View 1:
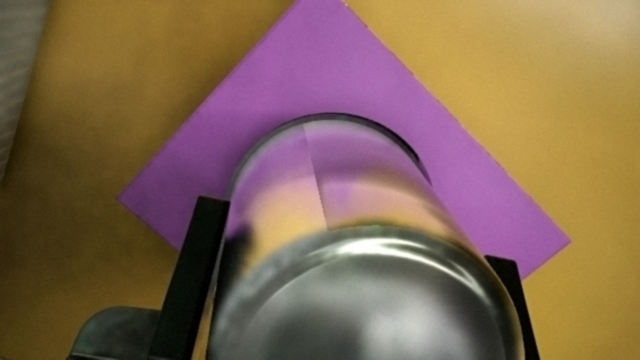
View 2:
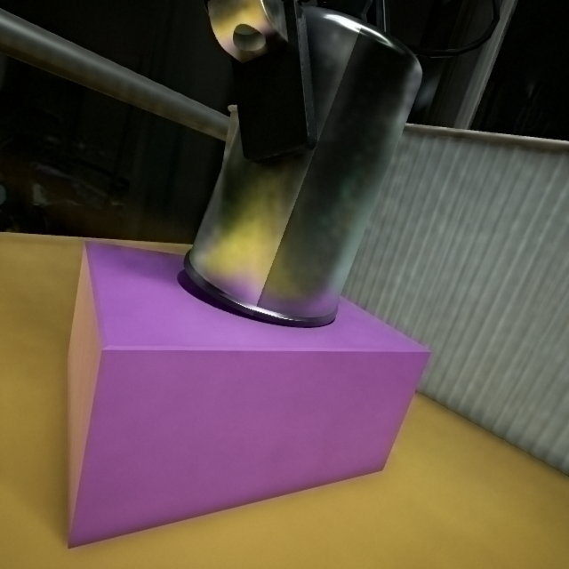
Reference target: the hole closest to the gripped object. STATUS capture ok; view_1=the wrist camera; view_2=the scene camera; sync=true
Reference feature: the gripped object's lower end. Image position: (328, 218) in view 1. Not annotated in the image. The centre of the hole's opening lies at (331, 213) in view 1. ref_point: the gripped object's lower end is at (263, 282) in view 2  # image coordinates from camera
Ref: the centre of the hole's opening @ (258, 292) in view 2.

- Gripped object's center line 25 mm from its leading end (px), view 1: (335, 244)
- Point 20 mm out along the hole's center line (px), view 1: (330, 239)
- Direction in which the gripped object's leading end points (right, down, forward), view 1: [-0.05, -0.22, 0.97]
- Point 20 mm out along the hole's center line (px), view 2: (271, 247)
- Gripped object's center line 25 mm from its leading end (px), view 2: (283, 227)
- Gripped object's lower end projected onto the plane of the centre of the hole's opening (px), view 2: (260, 292)
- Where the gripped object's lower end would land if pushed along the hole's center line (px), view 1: (329, 212)

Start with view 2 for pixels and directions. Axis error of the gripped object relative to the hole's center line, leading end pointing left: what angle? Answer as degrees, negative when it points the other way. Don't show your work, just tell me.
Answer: 4.9

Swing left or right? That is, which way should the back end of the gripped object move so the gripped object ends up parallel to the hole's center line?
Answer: Left

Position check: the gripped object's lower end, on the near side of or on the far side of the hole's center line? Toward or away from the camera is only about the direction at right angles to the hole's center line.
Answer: Far side

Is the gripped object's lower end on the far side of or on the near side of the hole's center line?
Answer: Far side

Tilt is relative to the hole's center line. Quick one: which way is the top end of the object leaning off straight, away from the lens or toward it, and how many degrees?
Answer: Toward the lens, 6.5°

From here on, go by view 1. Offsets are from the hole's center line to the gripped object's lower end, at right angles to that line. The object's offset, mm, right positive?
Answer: -1 mm
